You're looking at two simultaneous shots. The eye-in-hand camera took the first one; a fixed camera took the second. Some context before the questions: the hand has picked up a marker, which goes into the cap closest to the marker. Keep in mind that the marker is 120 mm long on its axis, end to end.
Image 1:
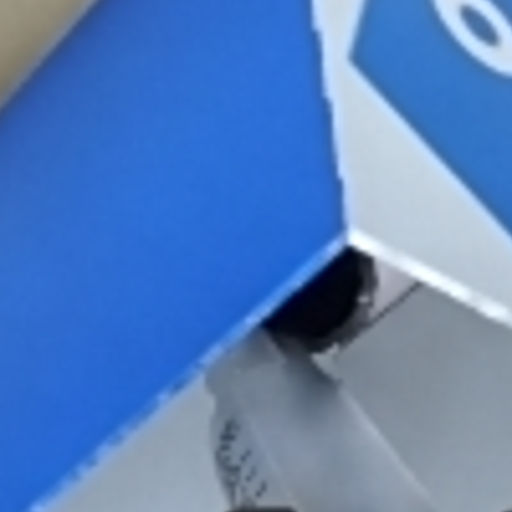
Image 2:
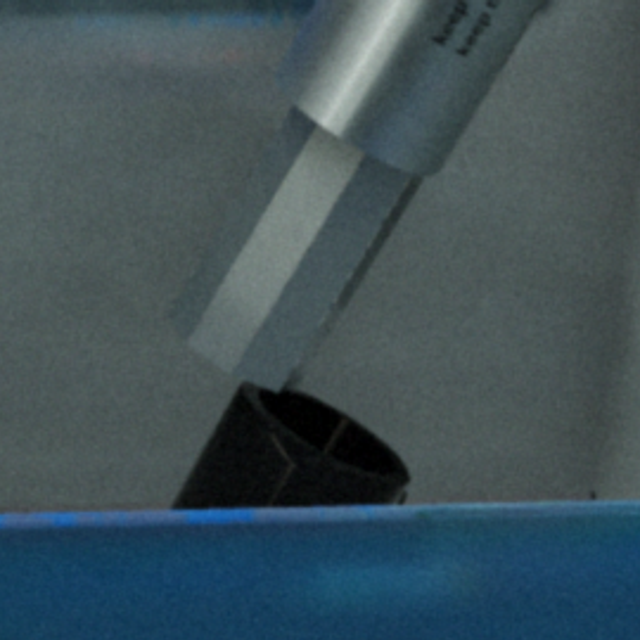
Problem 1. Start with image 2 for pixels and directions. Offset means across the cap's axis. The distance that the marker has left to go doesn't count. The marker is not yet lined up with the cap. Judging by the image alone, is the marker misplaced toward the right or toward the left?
Toward the left
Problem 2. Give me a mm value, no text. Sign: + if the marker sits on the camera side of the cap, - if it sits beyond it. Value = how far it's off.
8
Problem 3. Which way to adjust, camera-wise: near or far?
Far.
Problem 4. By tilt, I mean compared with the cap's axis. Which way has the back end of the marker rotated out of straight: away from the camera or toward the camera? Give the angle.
Toward the camera, 2.5°
